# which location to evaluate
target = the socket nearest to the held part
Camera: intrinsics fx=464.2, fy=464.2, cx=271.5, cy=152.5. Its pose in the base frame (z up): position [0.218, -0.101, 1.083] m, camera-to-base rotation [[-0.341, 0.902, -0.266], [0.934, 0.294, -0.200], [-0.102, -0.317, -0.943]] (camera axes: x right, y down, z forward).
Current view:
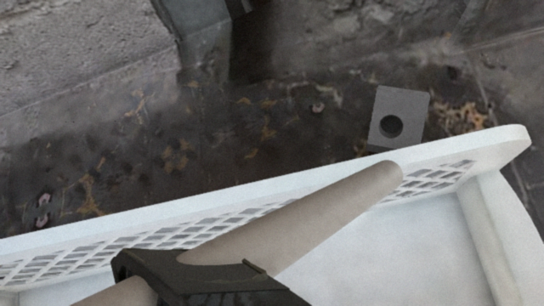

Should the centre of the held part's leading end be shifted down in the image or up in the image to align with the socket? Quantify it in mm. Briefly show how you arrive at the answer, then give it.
Leading end at (387, 175), socket at (390, 126)
Gap along the axis ≈ 122.0 mm
Pushed straight in, it lands at (393, 130)
Its miss has a component of 4.0 px down in the image
Scale that way ≈ 1.33 px/mm
Offset = 4.0 / 1.33 = 3.0 mm
Final answer: up, 3.0 mm
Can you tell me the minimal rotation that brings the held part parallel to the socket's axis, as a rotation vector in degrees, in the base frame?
[-12, 2, 8]
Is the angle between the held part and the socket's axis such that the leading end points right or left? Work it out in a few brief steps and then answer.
Leading end at (387, 175)
50 mm back along its center line: (354, 194)
If it were straight, that would be at (382, 209)
The difference has a component of 29.2 px left
At about 2.56 px/mm, that's 29.2 / 2.56 = 11.4 mm
Its tail end leans asin(11.4 / 50) = 13° that way, so its leading end points right
Final answer: right
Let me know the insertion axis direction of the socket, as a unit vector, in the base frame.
[-0.54, 0.00, -0.84]
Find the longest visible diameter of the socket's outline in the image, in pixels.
24 px
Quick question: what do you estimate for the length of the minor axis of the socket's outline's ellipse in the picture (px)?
23 px
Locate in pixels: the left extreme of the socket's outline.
(378, 126)
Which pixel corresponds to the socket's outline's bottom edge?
(390, 138)
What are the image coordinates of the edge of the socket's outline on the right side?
(403, 127)
